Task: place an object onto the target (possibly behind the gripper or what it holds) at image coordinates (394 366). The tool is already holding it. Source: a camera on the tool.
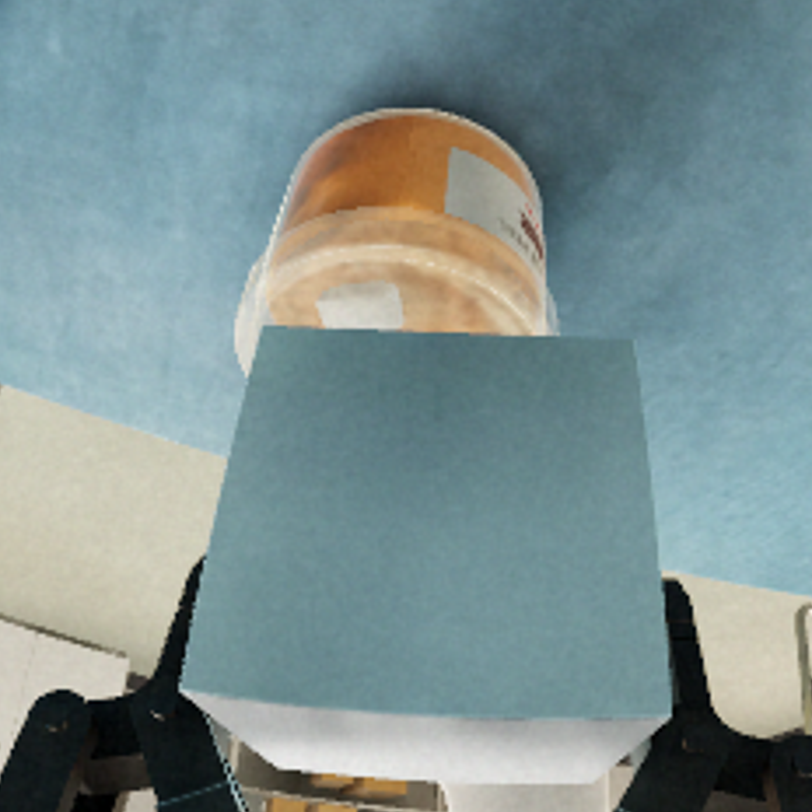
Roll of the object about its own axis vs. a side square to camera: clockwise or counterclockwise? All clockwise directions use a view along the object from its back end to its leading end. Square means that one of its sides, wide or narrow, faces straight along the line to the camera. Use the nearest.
Counterclockwise

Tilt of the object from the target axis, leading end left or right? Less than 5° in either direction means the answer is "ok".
ok

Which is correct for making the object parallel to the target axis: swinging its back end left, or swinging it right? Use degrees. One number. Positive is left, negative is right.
0

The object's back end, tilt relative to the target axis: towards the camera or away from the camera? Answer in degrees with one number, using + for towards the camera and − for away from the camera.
-1

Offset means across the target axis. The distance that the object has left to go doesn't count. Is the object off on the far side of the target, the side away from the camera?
No

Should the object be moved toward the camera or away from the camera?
away from the camera

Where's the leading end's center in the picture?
(447, 435)

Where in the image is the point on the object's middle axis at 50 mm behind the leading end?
(434, 656)

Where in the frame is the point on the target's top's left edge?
(233, 350)

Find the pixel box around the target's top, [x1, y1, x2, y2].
[234, 245, 558, 454]

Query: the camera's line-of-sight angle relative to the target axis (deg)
52°

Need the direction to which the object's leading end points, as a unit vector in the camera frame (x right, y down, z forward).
[0.03, -0.76, 0.65]

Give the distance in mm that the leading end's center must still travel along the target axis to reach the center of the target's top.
31.4 mm

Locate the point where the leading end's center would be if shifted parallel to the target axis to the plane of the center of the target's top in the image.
(454, 327)

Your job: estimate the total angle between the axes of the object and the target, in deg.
1°
